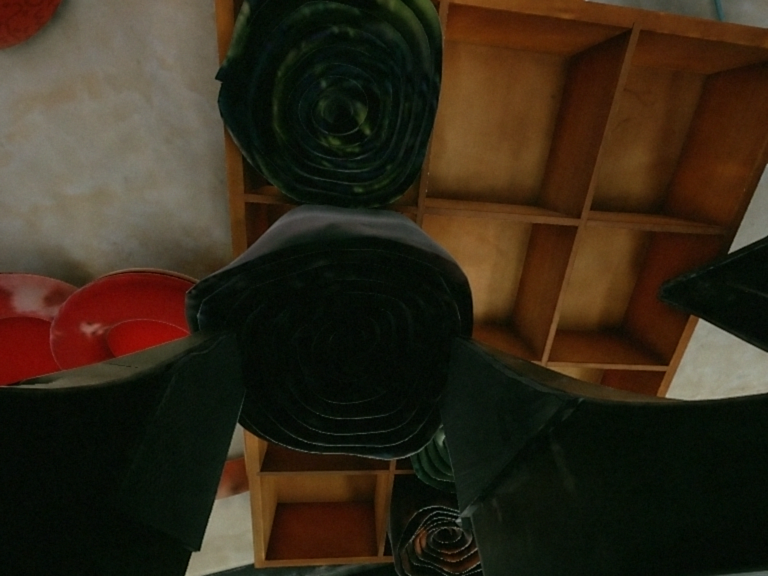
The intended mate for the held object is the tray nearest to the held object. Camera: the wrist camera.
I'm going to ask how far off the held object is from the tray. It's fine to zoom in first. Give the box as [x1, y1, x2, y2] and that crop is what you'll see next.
[170, 70, 510, 410]
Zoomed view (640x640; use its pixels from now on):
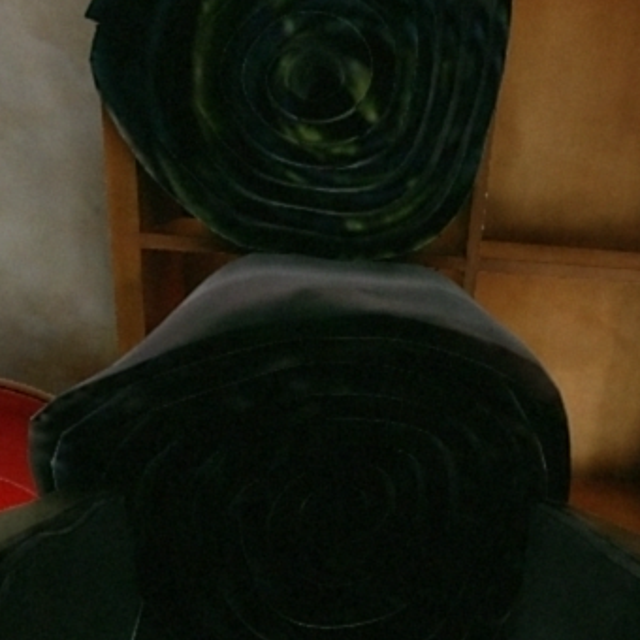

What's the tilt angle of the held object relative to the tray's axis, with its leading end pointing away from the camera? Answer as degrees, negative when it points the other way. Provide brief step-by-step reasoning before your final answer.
If it were straight, the held object would be seen about 21° from end-on
It's seen about 20° from end-on
Its rear end leans 21 - 20 = 1° toward the camera, so its leading end points away from the camera
Answer: +1

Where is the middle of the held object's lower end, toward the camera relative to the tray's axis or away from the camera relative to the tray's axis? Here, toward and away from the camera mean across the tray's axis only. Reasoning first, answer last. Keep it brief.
Leading end at (333, 408), tray at (303, 409)
Gap along the axis ≈ 2.0 mm
Pushed straight in, it lands at (333, 406)
Its miss has a component of 6.1 px toward the camera
Scale that way ≈ 3.44 px/mm
Offset = 6.1 / 3.44 = 1.8 mm
Answer: toward

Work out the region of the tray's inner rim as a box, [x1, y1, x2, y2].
[139, 245, 468, 542]

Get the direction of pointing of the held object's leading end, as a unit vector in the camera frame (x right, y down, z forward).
[-0.09, -0.34, 0.94]

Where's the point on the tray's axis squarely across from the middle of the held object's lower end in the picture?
(302, 412)

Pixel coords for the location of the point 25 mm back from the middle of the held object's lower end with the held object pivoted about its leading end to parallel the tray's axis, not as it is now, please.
(331, 446)
